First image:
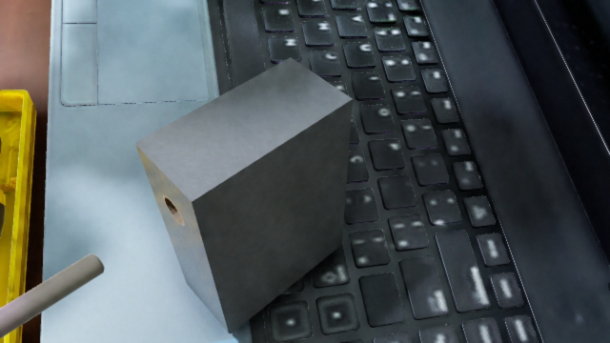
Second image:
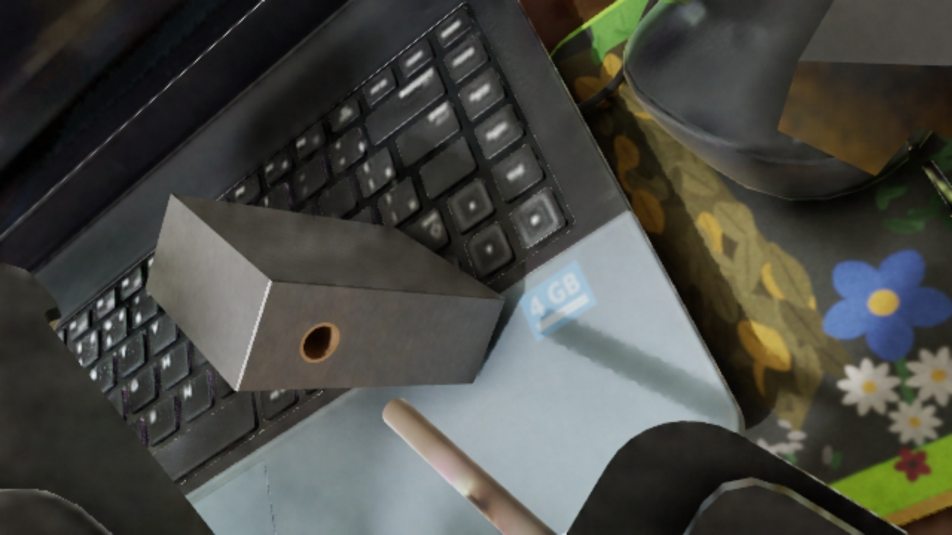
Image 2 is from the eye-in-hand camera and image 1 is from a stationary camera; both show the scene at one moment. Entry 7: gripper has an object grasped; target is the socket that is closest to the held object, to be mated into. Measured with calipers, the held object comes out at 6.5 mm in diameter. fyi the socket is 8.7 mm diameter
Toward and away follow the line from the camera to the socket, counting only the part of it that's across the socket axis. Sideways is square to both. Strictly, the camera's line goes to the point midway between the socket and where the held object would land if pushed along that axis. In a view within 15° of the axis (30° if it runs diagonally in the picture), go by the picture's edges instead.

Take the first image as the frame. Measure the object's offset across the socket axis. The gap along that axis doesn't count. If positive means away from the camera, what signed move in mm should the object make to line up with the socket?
-8.7 mm

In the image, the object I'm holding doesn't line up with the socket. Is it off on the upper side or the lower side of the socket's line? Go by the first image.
lower

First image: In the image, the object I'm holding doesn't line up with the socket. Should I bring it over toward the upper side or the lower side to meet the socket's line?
upper

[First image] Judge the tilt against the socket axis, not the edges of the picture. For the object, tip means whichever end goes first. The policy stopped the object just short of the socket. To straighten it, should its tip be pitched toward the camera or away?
Its tip should be pitched toward the camera.

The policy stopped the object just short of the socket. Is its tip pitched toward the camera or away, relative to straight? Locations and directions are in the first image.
Its tip is pitched away from the camera.

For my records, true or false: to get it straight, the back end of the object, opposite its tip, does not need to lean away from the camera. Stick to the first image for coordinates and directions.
False
